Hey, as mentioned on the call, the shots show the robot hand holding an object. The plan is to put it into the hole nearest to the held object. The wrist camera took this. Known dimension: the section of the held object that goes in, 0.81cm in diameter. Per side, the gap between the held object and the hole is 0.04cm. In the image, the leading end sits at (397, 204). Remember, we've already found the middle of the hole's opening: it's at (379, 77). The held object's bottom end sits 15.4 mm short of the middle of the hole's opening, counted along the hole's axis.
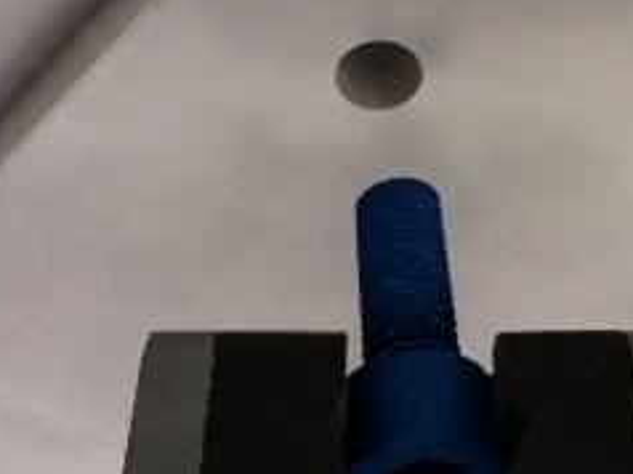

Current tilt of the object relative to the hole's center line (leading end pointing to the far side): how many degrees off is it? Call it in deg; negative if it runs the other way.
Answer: -3
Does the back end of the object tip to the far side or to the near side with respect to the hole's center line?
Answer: Far side
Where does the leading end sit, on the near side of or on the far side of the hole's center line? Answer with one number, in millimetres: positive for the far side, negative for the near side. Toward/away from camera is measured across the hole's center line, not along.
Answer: +3.2
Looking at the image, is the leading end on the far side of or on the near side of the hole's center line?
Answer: Far side
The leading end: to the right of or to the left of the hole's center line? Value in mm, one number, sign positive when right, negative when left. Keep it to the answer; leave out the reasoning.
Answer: +0.6
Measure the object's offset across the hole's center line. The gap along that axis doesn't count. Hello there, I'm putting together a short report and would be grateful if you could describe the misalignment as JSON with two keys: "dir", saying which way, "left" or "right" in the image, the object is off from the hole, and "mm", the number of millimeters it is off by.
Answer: {"dir": "right", "mm": 0.6}
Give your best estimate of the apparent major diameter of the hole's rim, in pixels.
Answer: 86 px
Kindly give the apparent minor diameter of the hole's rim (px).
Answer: 67 px
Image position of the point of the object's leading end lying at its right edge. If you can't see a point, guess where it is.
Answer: (440, 200)
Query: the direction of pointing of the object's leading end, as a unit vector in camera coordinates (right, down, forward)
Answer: [-0.10, -0.68, 0.72]
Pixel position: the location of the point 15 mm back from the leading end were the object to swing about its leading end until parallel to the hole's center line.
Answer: (409, 332)
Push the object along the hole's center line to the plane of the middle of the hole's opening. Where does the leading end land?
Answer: (387, 100)
